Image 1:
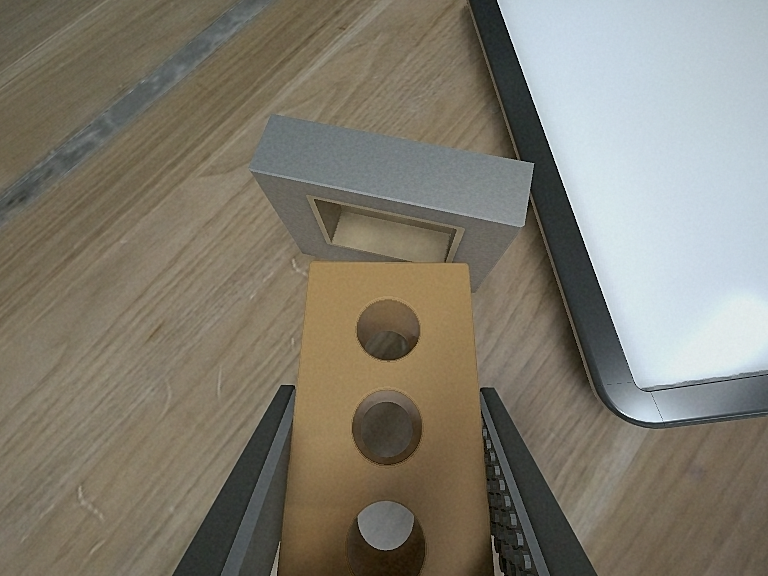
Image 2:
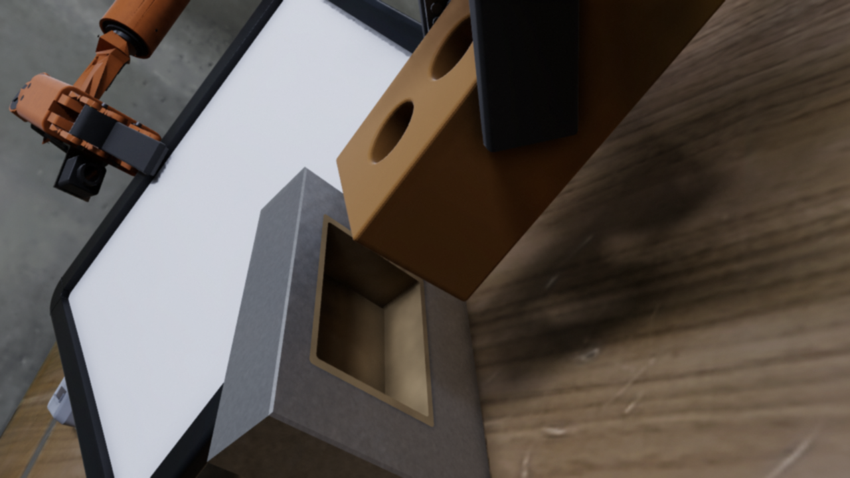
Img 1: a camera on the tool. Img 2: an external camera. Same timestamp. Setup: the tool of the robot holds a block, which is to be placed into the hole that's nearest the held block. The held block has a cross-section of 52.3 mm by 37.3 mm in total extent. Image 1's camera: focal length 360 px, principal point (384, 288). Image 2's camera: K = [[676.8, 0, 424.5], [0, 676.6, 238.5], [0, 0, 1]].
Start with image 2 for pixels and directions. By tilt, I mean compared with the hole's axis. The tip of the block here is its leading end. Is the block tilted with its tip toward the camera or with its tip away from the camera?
It's tilted 8.9° with its tip toward the camera.

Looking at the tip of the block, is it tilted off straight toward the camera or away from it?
Toward
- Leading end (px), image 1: (388, 283)
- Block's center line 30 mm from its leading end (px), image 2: (458, 146)

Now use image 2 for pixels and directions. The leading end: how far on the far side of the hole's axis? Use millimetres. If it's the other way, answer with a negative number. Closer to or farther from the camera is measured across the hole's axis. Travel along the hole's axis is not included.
-1.1

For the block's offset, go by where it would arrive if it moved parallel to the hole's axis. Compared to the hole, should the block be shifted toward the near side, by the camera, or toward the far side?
Toward the far side, 1.1 mm.
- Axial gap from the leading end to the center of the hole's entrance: 24.7 mm

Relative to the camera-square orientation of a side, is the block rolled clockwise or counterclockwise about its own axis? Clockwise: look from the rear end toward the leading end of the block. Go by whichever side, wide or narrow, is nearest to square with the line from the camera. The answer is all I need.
Counterclockwise

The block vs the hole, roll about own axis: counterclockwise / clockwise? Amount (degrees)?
Clockwise, 1.0°
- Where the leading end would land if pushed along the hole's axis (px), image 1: (403, 225)

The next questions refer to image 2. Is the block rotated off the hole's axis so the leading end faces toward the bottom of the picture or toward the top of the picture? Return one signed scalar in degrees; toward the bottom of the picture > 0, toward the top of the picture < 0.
+11.6

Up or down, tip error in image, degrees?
Down 11.6°
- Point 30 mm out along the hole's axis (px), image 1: (367, 301)
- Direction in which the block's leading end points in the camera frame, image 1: [0.02, -0.92, 0.38]
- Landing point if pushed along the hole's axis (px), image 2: (340, 273)
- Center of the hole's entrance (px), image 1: (385, 237)
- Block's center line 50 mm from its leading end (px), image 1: (386, 426)
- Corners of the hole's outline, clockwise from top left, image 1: (313, 198), (457, 229), (443, 268), (331, 243)
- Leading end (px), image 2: (395, 227)
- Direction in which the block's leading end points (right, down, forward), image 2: [-0.60, 0.75, 0.29]
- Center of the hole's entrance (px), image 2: (375, 314)
